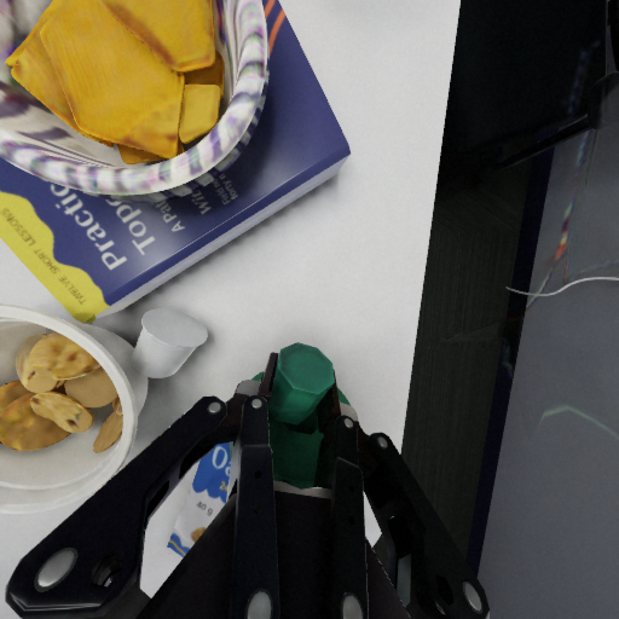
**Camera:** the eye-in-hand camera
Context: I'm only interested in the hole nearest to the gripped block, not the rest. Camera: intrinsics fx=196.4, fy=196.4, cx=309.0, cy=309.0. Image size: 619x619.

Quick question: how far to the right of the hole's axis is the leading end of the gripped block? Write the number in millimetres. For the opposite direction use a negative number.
-11

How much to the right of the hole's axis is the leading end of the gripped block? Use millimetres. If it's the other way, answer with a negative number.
-11

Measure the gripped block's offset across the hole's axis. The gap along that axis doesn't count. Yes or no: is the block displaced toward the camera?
Yes

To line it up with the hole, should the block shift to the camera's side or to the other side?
the other side

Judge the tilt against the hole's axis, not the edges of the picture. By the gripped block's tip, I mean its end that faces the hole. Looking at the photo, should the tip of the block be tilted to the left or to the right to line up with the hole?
To the right.

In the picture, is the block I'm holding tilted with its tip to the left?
Yes

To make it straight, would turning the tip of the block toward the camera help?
Yes
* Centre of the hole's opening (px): (300, 408)
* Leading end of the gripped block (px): (289, 397)
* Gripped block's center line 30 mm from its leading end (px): (302, 373)
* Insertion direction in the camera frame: [-0.29, 0.87, 0.40]
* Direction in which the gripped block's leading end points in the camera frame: [-0.34, 0.78, 0.53]
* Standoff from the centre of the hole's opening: 10 mm
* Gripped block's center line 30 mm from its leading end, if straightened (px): (300, 367)
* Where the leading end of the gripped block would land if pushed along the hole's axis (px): (285, 406)
